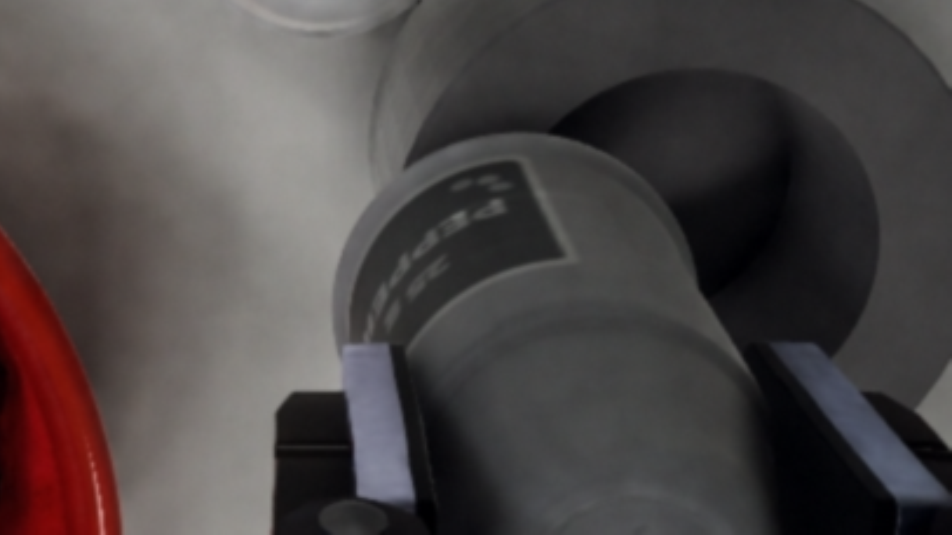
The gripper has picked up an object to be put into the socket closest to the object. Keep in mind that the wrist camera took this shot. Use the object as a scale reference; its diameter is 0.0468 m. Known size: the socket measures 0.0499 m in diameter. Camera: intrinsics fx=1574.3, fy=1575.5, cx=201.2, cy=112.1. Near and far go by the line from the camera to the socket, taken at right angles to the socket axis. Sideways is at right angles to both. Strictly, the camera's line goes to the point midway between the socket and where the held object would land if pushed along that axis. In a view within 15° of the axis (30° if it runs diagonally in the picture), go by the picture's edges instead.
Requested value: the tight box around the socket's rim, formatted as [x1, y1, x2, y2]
[496, 69, 879, 425]

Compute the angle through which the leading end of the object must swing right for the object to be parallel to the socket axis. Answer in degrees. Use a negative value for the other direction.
1

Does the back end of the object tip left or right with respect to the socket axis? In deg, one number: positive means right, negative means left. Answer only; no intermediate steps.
1

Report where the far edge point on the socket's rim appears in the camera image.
(767, 406)

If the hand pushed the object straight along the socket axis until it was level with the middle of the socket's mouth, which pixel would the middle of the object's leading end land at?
(506, 290)

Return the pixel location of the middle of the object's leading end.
(511, 304)

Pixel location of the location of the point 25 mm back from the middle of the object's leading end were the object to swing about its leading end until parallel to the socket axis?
(541, 384)

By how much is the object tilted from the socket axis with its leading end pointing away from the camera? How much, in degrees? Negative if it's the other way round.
1

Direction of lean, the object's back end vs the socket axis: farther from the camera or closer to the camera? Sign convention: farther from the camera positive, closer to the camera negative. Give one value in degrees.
-1

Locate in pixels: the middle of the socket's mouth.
(685, 253)

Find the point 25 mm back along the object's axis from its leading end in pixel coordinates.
(544, 381)

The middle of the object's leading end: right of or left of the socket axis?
left

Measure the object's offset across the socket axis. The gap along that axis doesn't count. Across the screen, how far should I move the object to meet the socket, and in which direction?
23 mm to the right

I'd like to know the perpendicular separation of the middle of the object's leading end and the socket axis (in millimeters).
24
